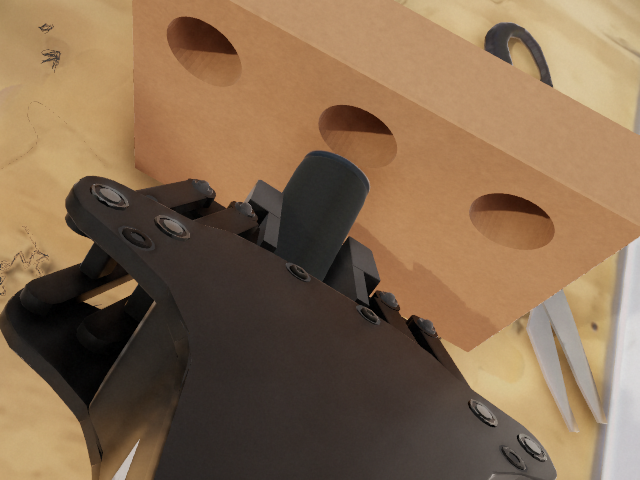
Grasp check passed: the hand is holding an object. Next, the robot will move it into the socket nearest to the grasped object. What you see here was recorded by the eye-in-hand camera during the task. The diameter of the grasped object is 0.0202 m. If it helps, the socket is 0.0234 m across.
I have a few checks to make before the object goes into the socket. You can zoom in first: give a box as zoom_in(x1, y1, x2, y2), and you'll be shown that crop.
zoom_in(200, 100, 470, 370)
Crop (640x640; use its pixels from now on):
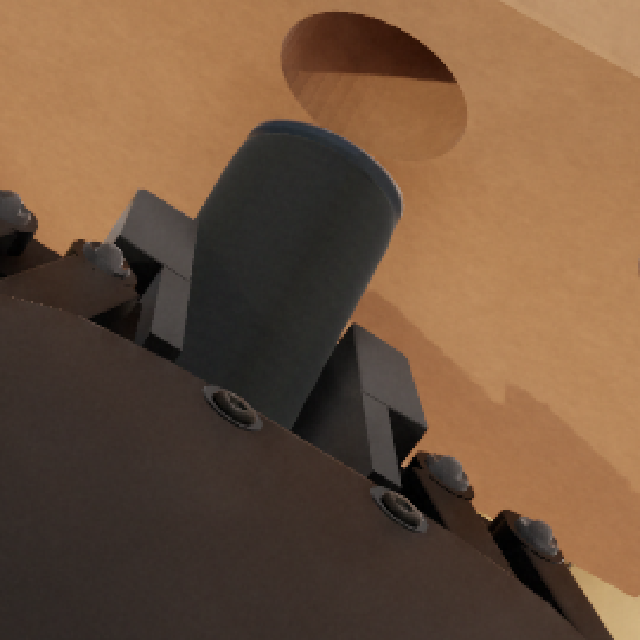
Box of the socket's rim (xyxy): [280, 11, 467, 161]
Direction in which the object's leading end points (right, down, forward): [0.45, -0.82, 0.36]
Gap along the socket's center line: 11.7 mm
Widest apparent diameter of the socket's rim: 204 px
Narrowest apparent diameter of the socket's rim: 126 px
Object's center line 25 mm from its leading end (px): (222, 356)
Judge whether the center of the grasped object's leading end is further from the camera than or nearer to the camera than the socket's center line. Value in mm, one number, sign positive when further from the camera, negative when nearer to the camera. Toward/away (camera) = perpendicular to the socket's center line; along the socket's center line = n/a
2.3
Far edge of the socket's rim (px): (342, 141)
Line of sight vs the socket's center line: 52 degrees
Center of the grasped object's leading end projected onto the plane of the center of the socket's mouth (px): (367, 101)
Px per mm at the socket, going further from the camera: 5.4
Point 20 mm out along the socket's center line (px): (298, 216)
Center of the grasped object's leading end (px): (325, 173)
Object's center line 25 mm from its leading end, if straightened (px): (227, 344)
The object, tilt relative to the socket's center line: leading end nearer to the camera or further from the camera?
Nearer
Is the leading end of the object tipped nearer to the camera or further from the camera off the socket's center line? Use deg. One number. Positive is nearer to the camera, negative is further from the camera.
8
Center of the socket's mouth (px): (372, 89)
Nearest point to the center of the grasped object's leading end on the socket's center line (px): (330, 162)
